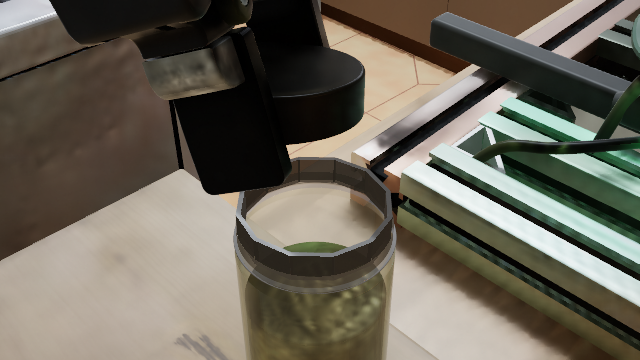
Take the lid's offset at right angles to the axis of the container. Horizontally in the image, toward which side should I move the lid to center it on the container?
The right.

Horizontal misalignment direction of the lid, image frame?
left

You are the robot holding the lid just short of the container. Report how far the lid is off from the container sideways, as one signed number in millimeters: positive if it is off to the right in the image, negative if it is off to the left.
-11.1 mm

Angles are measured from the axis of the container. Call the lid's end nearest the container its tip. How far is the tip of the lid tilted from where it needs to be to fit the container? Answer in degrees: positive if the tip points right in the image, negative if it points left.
-2°

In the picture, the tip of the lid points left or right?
left

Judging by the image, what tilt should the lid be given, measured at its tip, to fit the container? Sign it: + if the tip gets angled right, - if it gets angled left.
2°

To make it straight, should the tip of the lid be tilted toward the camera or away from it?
The tip should be tilted 12° away from the camera.

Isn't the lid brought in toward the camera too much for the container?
No

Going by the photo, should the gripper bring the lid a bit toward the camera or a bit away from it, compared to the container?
A bit toward the camera, 11.8 mm.
